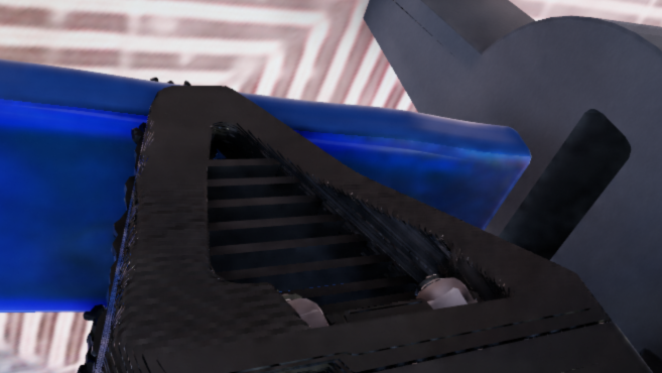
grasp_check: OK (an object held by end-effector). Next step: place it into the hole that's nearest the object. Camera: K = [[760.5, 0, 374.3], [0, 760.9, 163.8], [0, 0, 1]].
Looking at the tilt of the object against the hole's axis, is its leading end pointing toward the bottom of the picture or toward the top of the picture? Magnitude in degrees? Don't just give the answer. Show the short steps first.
Leading end at (474, 223)
50 mm back along its center line: (285, 212)
If it were straight, that would be at (297, 239)
The difference has a component of 29.1 px toward the top of the picture
At about 4.73 px/mm, that's 29.1 / 4.73 = 6.2 mm
Its rear end leans asin(6.2 / 50) = 7° that way, so its leading end points toward the bottom of the picture
Answer: down, 7°

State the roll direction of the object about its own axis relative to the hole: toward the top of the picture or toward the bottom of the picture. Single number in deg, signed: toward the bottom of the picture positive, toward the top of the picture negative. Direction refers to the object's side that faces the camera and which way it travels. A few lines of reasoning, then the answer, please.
Across its leading end, its midline runs from (428, 292) to (527, 140)
Matched to the hole, that would run from (428, 292) to (527, 140)
So it's rolled about 0°
Answer: 0

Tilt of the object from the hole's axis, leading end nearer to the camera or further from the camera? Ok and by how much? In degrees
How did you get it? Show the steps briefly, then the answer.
If it were straight, the object would be seen about 47° from end-on
It's seen about 54° from end-on
Its rear end leans 54 - 47 = 7° further from the camera, so its leading end points nearer to the camera
Answer: nearer, 7°

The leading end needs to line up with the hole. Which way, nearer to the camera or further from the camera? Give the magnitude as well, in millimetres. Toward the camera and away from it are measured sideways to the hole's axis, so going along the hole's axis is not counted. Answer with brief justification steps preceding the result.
Leading end at (474, 223), hole at (548, 213)
Gap along the axis ≈ 23.9 mm
Pushed straight in, it lands at (540, 216)
Its miss has a component of 8.2 px further from the camera
Scale that way ≈ 2.88 px/mm
Offset = 8.2 / 2.88 = 2.8 mm
Answer: nearer, 2.8 mm

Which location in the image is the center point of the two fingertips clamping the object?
(162, 188)

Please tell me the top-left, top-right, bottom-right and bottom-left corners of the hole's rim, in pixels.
(592, 102), (636, 148), (509, 312), (477, 266)

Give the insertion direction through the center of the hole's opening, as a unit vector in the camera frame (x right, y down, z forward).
[0.81, -0.02, 0.58]

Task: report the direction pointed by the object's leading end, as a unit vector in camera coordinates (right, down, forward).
[0.88, 0.08, 0.47]
